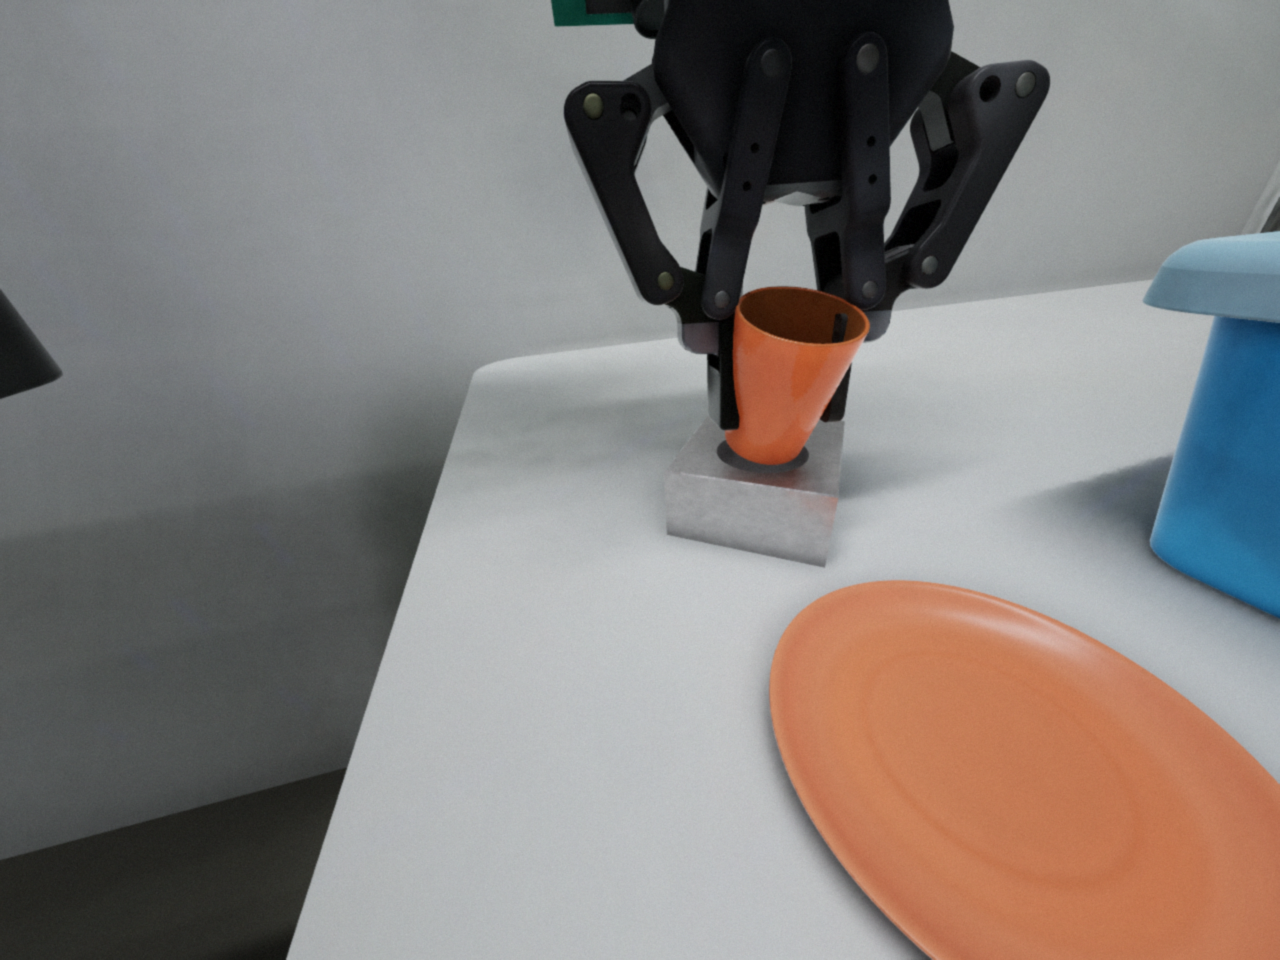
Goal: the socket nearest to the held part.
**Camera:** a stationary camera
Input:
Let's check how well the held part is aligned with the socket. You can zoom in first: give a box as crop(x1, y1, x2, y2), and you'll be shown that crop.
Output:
crop(600, 220, 890, 510)
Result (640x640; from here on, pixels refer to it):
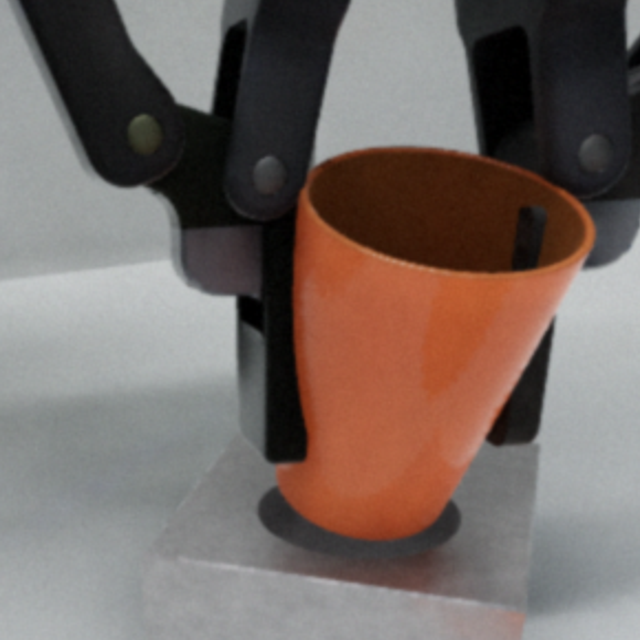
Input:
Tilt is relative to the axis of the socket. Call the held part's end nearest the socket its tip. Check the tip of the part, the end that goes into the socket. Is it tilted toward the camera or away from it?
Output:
Away from it
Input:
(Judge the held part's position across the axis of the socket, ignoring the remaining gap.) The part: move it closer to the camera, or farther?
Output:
Farther
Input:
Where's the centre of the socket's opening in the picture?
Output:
(356, 510)
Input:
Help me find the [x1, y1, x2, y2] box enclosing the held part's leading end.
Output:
[274, 433, 443, 542]
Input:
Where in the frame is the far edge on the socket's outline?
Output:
(360, 471)
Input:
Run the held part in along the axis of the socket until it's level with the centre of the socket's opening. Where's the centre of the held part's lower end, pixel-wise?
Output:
(355, 517)
